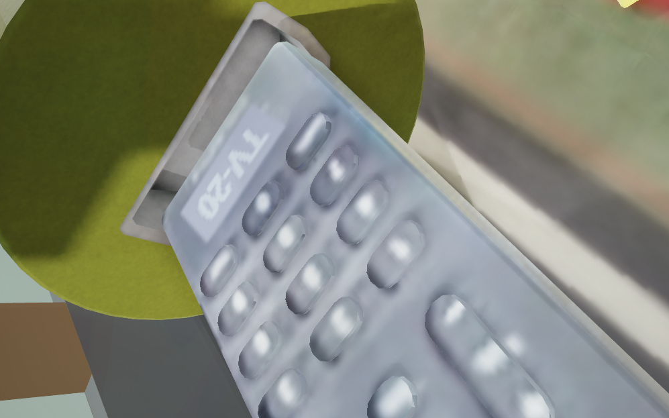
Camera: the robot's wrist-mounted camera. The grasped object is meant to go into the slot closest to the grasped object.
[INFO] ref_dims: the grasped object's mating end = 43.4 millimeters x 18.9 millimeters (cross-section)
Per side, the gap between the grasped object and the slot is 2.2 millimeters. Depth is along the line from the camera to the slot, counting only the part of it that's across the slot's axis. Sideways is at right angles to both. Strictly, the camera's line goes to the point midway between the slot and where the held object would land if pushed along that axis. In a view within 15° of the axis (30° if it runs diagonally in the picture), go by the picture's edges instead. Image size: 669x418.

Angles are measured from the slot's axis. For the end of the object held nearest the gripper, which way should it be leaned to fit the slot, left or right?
right
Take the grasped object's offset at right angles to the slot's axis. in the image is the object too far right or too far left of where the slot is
too far right
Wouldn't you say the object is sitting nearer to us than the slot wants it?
Yes
